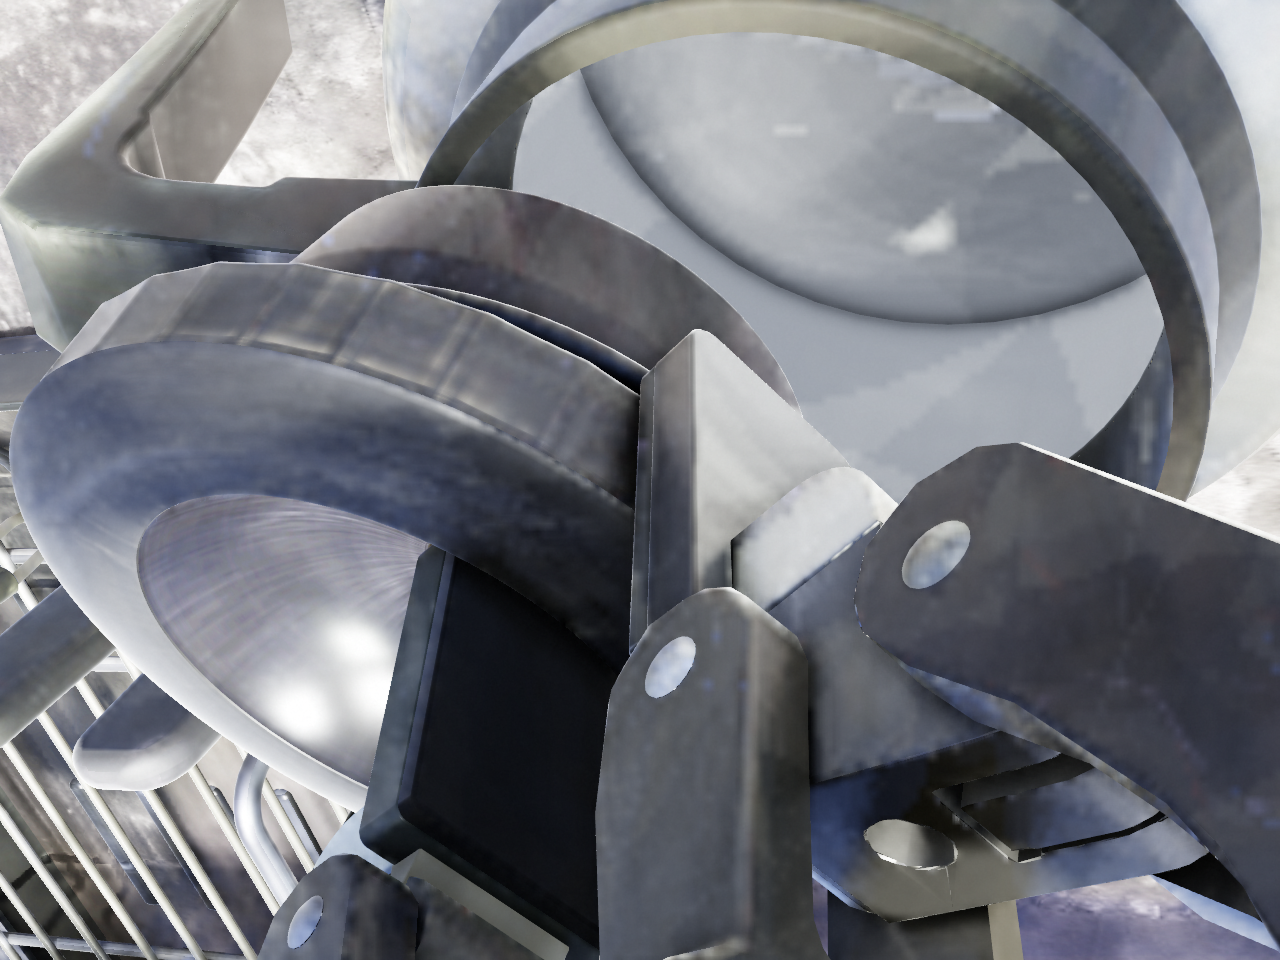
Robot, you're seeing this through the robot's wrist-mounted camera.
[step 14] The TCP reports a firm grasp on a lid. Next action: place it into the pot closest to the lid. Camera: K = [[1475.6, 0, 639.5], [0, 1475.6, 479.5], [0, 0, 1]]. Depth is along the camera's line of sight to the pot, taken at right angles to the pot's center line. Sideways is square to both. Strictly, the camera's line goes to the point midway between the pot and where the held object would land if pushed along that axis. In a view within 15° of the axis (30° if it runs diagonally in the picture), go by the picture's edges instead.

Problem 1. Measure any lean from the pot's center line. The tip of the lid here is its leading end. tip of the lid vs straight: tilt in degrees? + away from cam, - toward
-13°
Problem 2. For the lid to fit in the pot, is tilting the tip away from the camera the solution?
Yes
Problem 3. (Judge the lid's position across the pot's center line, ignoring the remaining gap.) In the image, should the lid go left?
No
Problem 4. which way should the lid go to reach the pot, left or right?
right
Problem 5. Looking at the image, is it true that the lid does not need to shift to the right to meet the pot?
No
